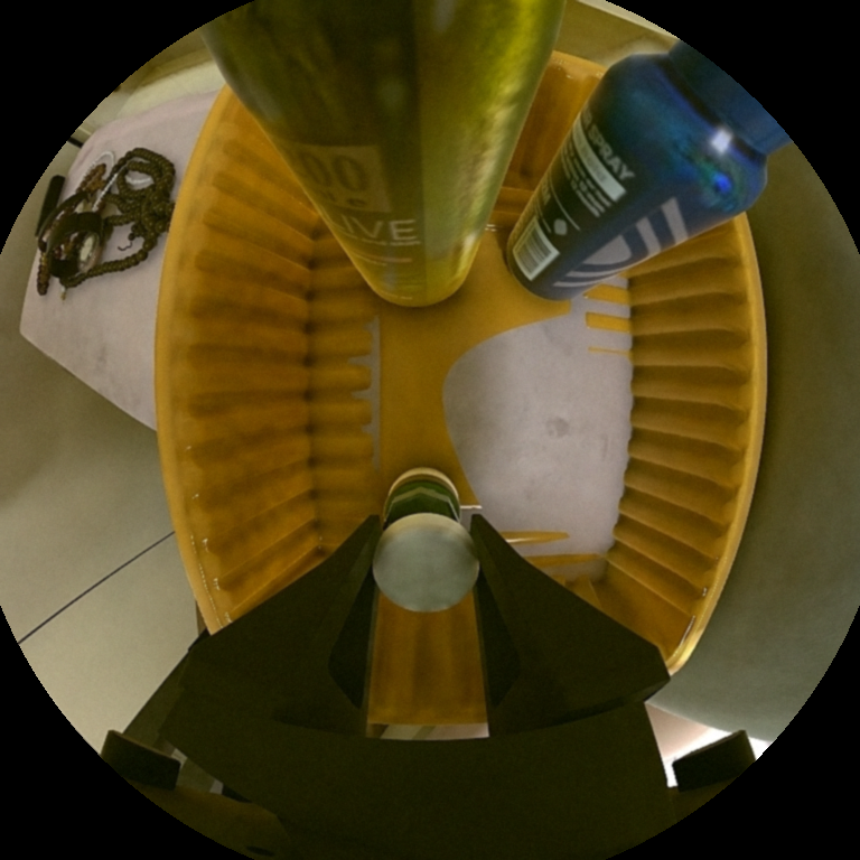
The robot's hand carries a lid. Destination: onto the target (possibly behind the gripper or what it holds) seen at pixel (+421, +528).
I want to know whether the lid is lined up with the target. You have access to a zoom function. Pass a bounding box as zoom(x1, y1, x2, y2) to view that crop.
zoom(320, 480, 510, 670)
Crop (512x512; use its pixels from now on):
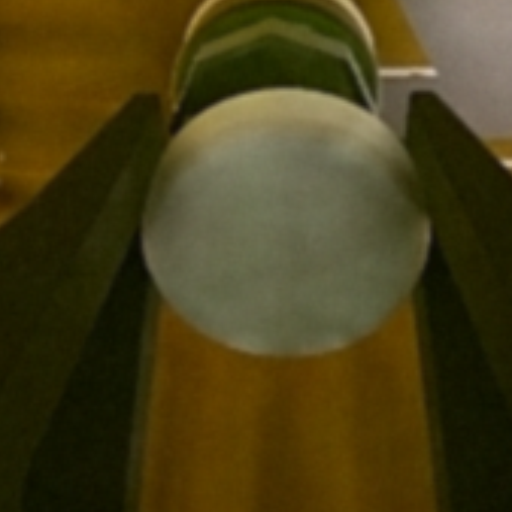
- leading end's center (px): (286, 211)
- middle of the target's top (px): (274, 131)
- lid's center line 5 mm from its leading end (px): (285, 232)
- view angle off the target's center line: 25 degrees
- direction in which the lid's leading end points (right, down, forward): [0.00, -0.13, 0.99]
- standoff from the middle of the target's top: 11.4 mm
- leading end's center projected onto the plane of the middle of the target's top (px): (286, 168)
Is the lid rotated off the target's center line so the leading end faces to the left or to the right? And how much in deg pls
0 degrees
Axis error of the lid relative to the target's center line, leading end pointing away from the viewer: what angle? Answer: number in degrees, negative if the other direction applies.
0
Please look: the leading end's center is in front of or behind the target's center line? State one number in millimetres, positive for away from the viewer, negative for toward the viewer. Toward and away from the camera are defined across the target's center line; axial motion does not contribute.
5.4
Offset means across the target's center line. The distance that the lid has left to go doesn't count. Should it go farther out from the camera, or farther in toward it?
Farther in toward the camera, 5.4 mm.
